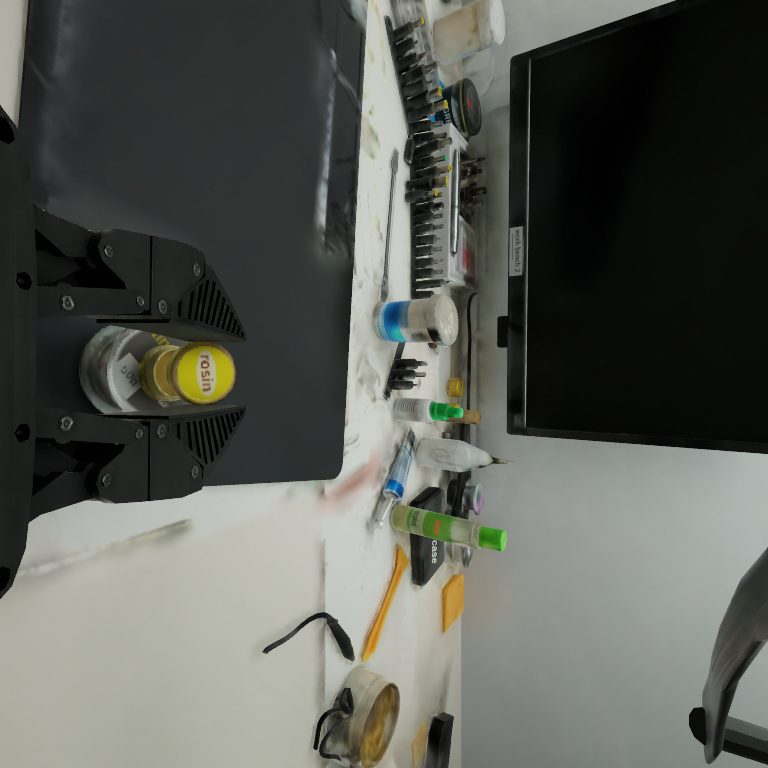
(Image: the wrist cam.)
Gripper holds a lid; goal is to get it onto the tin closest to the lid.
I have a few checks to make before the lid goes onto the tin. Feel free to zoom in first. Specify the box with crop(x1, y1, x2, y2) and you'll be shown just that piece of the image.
crop(90, 310, 240, 460)
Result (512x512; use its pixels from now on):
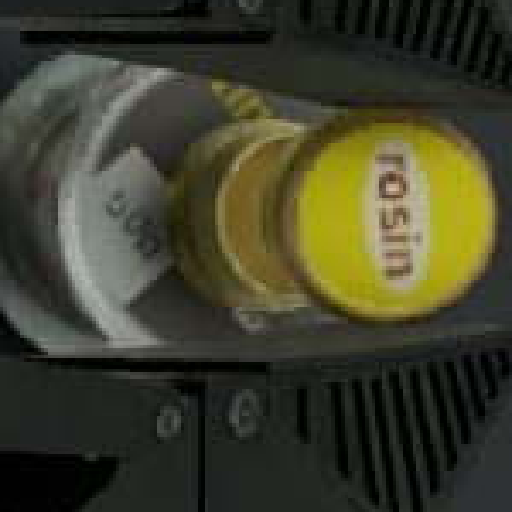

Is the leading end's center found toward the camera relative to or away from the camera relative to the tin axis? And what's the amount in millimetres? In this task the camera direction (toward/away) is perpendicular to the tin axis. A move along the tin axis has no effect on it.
Toward, 6 mm

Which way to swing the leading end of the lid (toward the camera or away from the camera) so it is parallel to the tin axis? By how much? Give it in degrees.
Toward, 18 deg

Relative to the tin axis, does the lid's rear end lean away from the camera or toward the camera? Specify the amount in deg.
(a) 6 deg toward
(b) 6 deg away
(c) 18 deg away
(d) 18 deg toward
d

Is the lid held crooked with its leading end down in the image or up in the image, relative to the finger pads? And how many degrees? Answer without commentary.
0 deg
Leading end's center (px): x=377, y=216
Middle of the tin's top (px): x=301, y=216
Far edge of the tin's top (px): x=379, y=217
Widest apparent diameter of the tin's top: 176 px
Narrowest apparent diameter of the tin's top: 162 px
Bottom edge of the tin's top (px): x=301, y=304
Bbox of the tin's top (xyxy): [215, 128, 379, 304]
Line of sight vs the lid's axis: 17 deg
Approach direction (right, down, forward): [-0.85, -0.02, 0.52]
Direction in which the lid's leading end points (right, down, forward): [-0.64, -0.01, 0.77]
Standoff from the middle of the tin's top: 27 mm
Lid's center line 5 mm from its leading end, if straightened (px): x=400, y=216
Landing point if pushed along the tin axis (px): x=262, y=214
